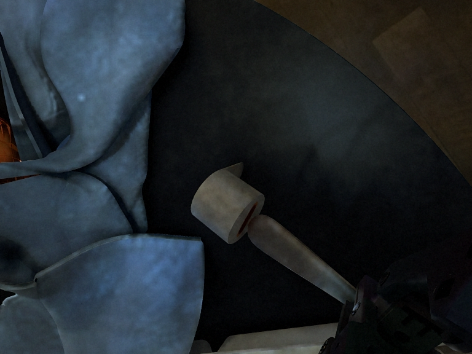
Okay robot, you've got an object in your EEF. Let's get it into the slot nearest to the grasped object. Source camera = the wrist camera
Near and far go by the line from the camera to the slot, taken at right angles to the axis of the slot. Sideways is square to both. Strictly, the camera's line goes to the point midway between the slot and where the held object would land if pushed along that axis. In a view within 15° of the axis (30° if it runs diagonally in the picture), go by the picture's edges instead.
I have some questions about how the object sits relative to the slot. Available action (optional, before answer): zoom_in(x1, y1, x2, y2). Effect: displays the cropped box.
zoom_in(200, 160, 360, 320)
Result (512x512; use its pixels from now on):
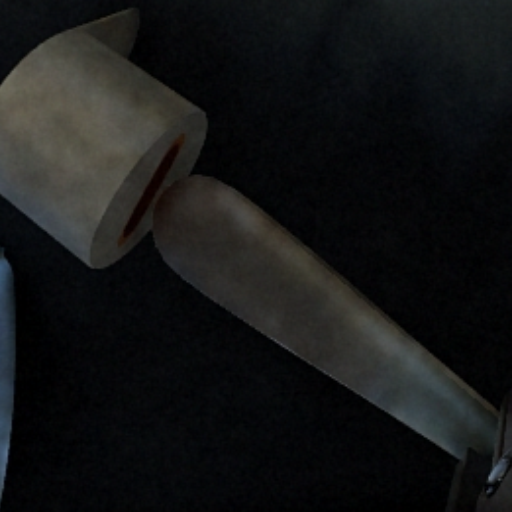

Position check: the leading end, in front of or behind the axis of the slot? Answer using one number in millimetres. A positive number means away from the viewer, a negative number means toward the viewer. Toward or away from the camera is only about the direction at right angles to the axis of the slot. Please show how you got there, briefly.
Leading end at (158, 197), slot at (151, 191)
Gap along the axis ≈ 0.5 mm
Pushed straight in, it lands at (156, 195)
Its miss has a component of 7.1 px away from the viewer
Scale that way ≈ 1.37 px/mm
Offset = 7.1 / 1.37 = 5.2 mm
=> +5.2

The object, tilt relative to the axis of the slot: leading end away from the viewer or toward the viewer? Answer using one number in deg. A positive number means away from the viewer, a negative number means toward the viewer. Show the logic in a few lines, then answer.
If it were straight, the object would be seen about 75° from end-on
It's seen about 74° from end-on
Its tail end leans 75 - 74 = 1° toward the viewer, so its leading end points away from the viewer
=> +1

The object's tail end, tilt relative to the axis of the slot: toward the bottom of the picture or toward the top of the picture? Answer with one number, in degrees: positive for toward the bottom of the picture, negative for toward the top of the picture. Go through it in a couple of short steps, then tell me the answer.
Leading end at (158, 197)
50 mm back along its center line: (380, 363)
If it were straight, that would be at (381, 362)
The difference has a component of 1.3 px toward the bottom of the picture
At about 5.74 px/mm, that's 1.3 / 5.74 = 0.2 mm
Its tail end leans asin(0.2 / 50) = 0° that way
=> 0
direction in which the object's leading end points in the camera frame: [-0.76, -0.52, 0.40]
